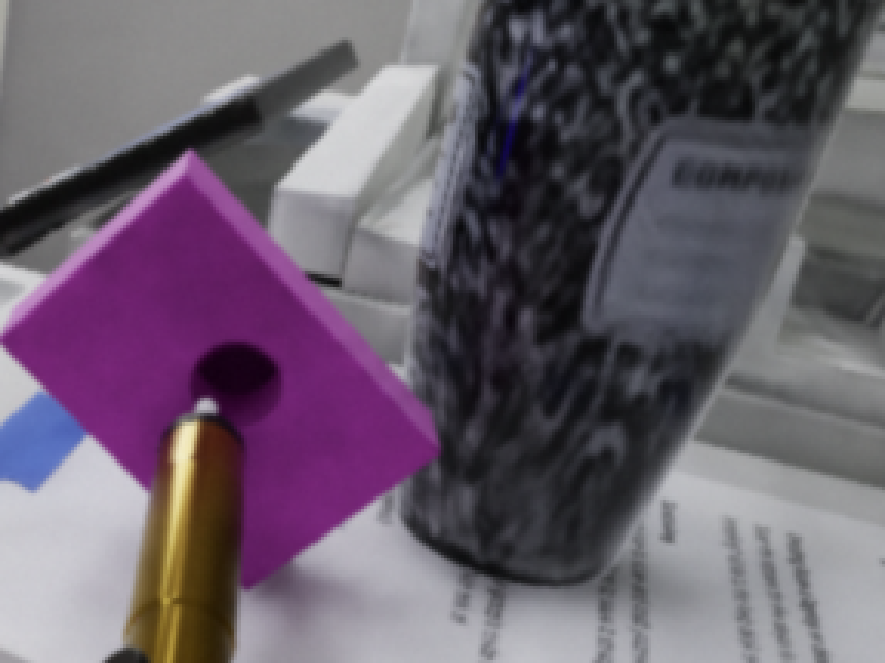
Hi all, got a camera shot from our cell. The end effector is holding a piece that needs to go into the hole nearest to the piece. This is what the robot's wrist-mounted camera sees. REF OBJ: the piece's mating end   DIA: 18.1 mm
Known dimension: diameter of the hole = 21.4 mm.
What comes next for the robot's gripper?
Swing the piece's rear end 3° closer to the camera, pivoting on its leading end. Shift the piece 6.2 mm right and 6.1 mm closer to the camera. Then push it straight in.
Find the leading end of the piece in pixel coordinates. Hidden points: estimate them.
(206, 407)
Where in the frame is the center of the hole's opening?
(235, 385)
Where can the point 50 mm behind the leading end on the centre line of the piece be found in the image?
(193, 519)
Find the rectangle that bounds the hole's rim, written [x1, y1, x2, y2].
[189, 342, 281, 427]
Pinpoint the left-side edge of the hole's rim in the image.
(189, 381)
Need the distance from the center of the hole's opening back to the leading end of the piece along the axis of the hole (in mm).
0.4 mm
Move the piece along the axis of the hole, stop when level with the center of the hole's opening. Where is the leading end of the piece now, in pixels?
(206, 407)
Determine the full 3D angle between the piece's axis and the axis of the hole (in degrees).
3°
